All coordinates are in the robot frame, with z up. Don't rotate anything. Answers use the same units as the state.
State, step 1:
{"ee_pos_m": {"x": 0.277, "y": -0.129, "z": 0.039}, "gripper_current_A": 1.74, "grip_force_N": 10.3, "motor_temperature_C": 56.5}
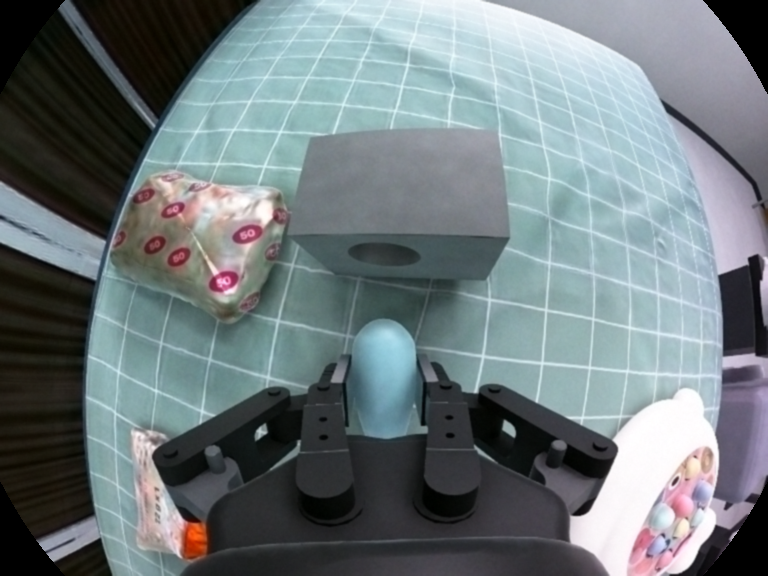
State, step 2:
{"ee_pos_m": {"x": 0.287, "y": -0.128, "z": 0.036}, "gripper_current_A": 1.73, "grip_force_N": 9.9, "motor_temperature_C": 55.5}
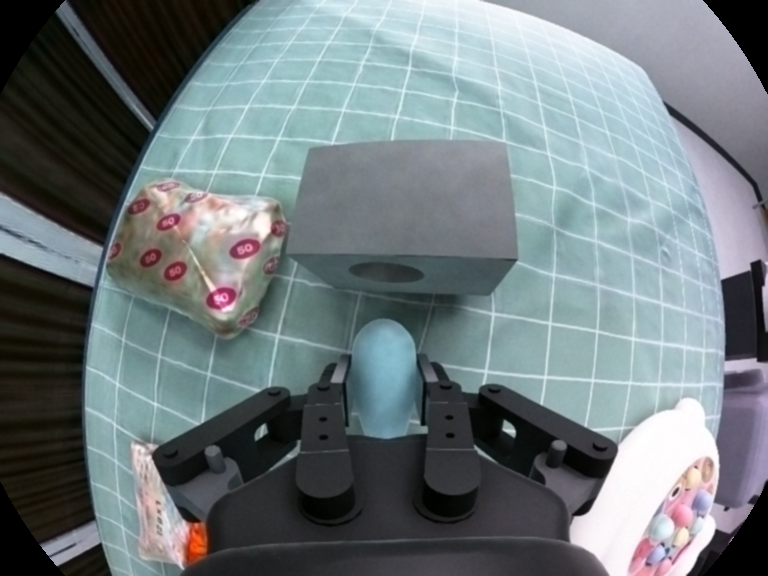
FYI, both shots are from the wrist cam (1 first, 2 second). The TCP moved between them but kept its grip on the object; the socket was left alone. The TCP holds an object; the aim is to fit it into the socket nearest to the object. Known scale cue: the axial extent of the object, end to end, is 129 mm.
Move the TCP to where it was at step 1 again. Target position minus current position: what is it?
{"x": -0.010, "y": -0.001, "z": 0.003}
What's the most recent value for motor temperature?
55.5 C
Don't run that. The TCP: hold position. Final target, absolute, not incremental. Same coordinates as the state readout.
{"x": 0.287, "y": -0.128, "z": 0.036}
